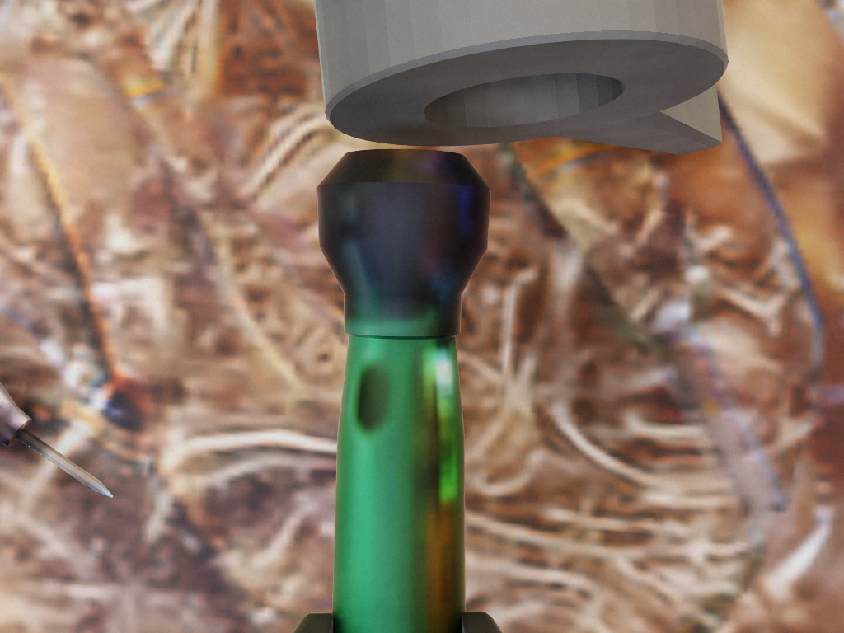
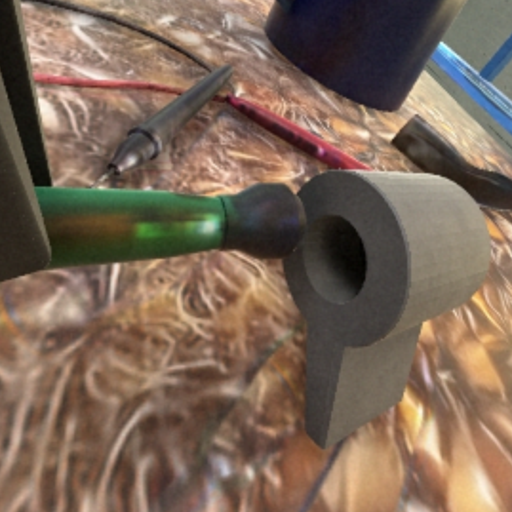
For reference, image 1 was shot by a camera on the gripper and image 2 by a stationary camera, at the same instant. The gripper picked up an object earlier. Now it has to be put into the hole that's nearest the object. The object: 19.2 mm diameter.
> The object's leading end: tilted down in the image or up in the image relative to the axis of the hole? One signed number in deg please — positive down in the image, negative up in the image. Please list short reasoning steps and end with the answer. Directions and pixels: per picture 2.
Leading end at (292, 220)
30 mm back along its center line: (171, 224)
If it were straight, that would be at (176, 228)
The difference has a component of 6.0 px up in the image
At about 4.75 px/mm, that's 6.0 / 4.75 = 1.3 mm
Its back end leans asin(1.3 / 30) = 2° that way, so its leading end points down in the image
So: 2
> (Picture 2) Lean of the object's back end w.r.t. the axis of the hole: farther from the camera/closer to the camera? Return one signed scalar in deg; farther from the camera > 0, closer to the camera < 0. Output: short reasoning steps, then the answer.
If it were straight, the object would be seen about 53° from end-on
It's seen about 61° from end-on
Its back end leans 61 - 53 = 8° farther from the camera, so its leading end points closer to the camera
So: 8
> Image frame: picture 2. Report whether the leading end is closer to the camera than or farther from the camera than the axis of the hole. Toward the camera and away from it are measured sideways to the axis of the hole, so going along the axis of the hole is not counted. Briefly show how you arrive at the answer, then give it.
Picture 2: leading end at (292, 220), hole at (331, 258)
Picture 1: leading end at (404, 155), hole at (522, 103)
Let g be the gap along the axis, d the offset away from picture 2's camera, and s the offset downward in picture 2
s ≈ -10.8 mm
In picture 2 it looks 8.2 mm out along the axis: 0.73 g + 0.68 d + 0.06 s = 8.2
In picture 1 it looks 4.0 mm out along the axis: 0.97 g + 0.17 d + 0.16 s = 4.0
Solving: g = 4.5 mm, d = 8.2 mm
So: Farther
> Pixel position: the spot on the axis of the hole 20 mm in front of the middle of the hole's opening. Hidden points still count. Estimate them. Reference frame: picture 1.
(541, 282)
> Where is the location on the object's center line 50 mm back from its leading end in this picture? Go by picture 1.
(399, 597)
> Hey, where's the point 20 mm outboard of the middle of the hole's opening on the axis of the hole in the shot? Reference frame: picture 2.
(263, 270)
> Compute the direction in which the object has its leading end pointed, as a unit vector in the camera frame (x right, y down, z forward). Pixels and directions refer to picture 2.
[0.87, -0.05, 0.49]
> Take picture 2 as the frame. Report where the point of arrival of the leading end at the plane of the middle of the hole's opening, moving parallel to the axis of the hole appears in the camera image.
(305, 219)
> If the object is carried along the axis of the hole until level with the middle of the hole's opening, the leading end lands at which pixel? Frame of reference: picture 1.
(400, 116)
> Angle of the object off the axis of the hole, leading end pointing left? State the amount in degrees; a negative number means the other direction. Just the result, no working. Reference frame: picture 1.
-7
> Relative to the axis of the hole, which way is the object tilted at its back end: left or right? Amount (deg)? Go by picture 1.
Left, 7 degrees
